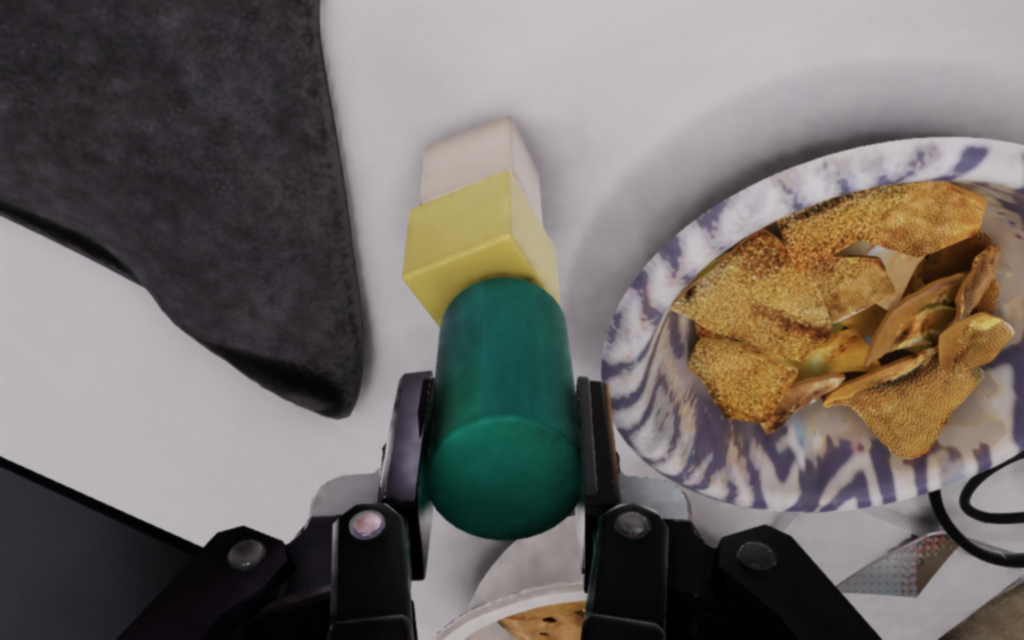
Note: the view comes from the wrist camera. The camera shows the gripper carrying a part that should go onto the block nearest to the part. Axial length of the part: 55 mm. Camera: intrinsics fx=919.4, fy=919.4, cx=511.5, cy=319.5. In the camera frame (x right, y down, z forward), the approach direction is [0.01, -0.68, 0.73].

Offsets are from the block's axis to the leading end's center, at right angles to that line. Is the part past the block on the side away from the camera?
Yes
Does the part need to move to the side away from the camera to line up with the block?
No
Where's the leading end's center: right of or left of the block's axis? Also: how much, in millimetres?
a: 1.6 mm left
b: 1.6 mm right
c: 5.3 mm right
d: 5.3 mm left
c
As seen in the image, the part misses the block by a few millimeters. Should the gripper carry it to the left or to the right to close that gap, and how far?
To the left, 5.3 mm
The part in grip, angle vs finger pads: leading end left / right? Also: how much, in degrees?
1° left
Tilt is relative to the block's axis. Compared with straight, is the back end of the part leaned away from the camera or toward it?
Toward the camera
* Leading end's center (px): (503, 332)
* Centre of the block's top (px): (483, 298)
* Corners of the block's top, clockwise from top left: (399, 276), (511, 234), (562, 319), (457, 355)
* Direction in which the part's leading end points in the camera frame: [0.00, -0.49, 0.87]
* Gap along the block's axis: 7.2 mm
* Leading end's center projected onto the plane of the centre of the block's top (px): (503, 312)
